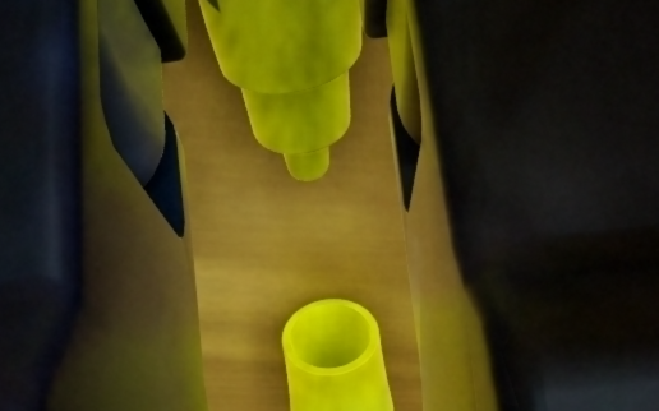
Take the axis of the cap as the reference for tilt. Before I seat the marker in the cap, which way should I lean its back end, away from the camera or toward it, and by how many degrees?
Away from the camera, by 1.5 degrees.

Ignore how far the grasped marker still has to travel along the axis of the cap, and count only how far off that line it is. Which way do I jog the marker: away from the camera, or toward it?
away

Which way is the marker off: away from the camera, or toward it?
toward

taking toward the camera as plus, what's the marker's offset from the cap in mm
+2.0 mm

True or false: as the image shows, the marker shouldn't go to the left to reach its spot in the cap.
False

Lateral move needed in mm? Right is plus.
-0.7 mm
